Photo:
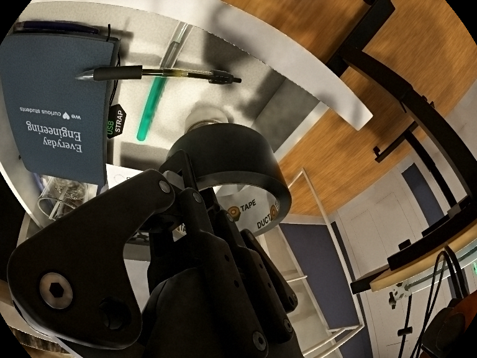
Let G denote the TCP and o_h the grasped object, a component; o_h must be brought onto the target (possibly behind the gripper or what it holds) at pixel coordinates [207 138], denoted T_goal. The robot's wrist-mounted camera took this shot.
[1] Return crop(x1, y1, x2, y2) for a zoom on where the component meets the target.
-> crop(150, 100, 300, 250)
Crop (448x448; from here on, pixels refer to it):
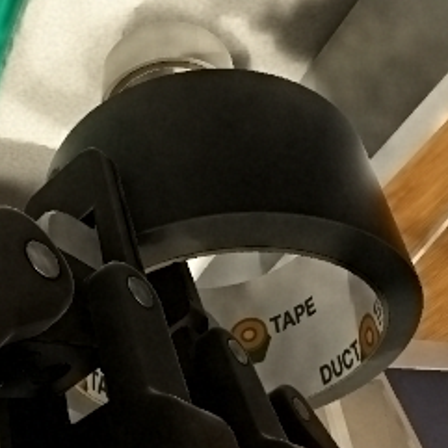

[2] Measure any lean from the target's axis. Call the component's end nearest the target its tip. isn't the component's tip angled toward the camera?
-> no

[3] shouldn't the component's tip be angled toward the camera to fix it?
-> yes

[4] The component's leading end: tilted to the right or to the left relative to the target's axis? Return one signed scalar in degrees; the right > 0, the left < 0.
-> 1

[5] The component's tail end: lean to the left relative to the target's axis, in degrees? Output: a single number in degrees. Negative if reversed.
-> 1

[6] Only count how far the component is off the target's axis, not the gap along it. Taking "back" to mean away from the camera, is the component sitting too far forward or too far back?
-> too far back

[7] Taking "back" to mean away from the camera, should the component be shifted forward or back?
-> forward
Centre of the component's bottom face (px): (209, 208)
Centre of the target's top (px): (170, 115)
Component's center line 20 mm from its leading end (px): (215, 262)
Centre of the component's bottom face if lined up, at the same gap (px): (178, 207)
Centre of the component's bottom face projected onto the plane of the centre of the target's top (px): (196, 117)
